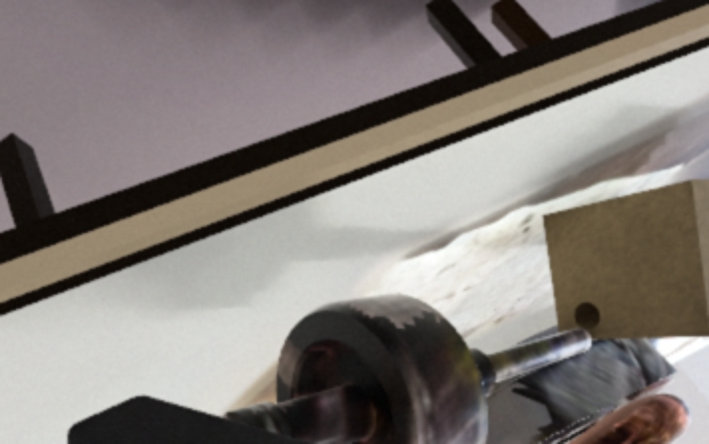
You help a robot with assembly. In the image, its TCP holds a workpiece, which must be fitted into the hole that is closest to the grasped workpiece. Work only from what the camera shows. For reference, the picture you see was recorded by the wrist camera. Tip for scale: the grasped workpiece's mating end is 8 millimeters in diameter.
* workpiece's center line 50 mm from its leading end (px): [489, 368]
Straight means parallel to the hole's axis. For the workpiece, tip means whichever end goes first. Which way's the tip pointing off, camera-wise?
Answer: Away from the camera.
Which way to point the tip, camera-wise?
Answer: Toward the camera.
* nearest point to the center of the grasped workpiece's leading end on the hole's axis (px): [585, 316]
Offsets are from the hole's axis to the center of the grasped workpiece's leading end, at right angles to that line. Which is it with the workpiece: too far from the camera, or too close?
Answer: Too far from the camera, 4.3 mm.
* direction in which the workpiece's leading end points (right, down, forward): [0.76, -0.15, 0.63]
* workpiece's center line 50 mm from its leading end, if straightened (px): [476, 372]
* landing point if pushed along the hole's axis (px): [582, 339]
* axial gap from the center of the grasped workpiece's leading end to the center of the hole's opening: 0.8 mm
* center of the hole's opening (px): [586, 316]
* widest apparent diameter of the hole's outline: 28 px
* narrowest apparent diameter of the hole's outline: 25 px
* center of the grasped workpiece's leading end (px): [580, 339]
